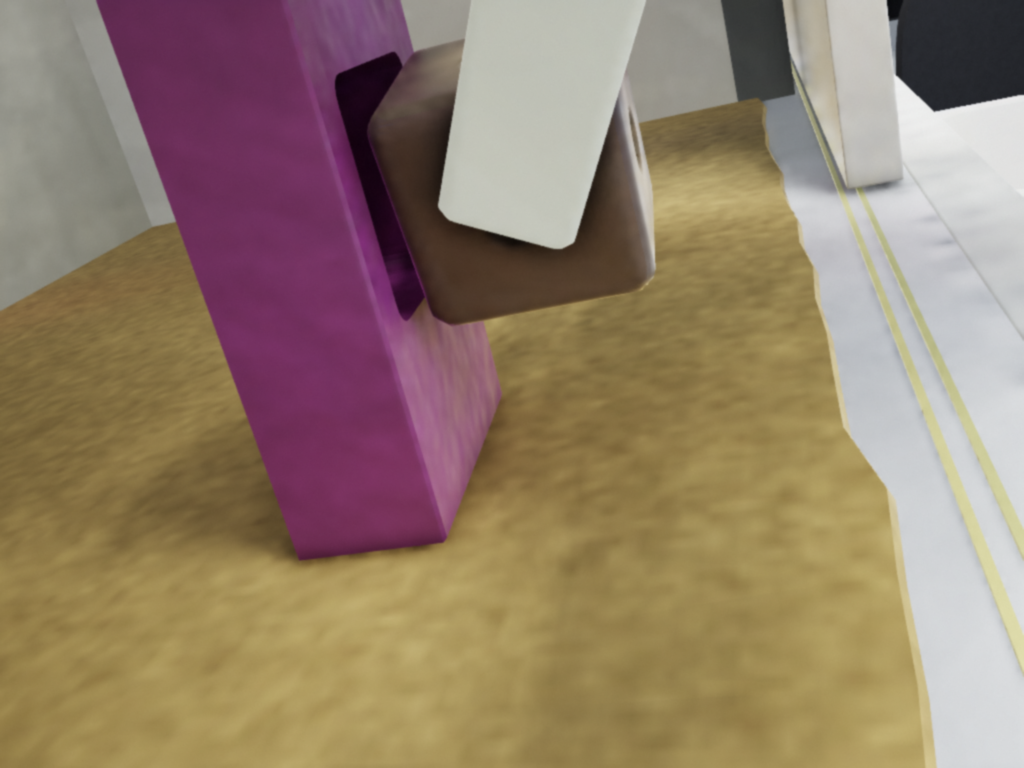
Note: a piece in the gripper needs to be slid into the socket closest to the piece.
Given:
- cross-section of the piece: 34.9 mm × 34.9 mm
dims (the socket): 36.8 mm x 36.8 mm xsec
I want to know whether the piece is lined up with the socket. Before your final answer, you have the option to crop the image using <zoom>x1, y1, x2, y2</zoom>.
<zoom>320, 0, 780, 460</zoom>
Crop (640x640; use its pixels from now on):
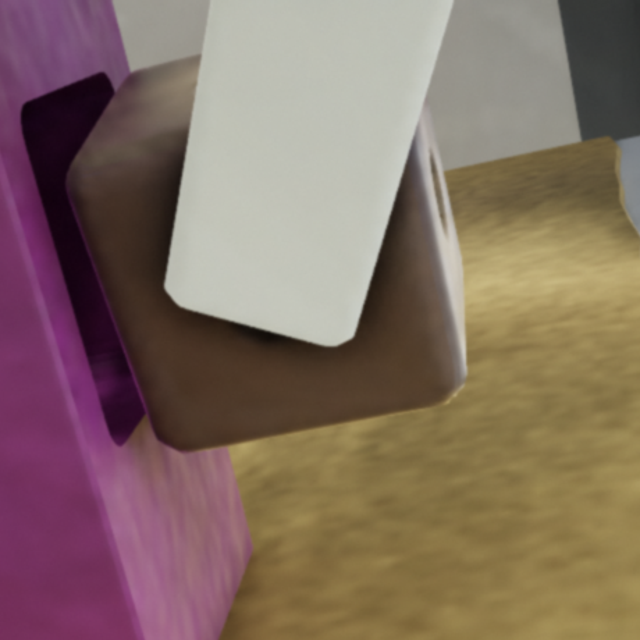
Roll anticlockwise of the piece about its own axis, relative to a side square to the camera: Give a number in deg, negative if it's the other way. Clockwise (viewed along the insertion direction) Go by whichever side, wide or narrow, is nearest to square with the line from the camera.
+20
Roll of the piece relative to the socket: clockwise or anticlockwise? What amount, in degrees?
anticlockwise, 11°
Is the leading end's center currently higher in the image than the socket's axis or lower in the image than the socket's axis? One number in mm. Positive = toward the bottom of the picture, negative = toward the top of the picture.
+1.9
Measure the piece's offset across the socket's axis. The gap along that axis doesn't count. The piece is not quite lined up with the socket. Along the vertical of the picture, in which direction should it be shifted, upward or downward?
Upward
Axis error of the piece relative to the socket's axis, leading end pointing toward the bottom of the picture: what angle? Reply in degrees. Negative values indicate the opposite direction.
+1
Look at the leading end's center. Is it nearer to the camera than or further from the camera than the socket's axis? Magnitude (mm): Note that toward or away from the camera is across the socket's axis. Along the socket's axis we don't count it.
further, 0.2 mm
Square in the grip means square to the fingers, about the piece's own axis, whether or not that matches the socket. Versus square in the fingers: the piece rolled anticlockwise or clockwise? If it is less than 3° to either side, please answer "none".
anticlockwise
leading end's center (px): (136, 262)
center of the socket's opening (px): (112, 250)
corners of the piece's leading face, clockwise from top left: (116, 74), (200, 329), (157, 463), (52, 174)
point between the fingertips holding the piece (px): (283, 252)
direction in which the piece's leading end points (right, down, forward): [-0.96, 0.17, 0.23]
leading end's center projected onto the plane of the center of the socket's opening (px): (116, 267)
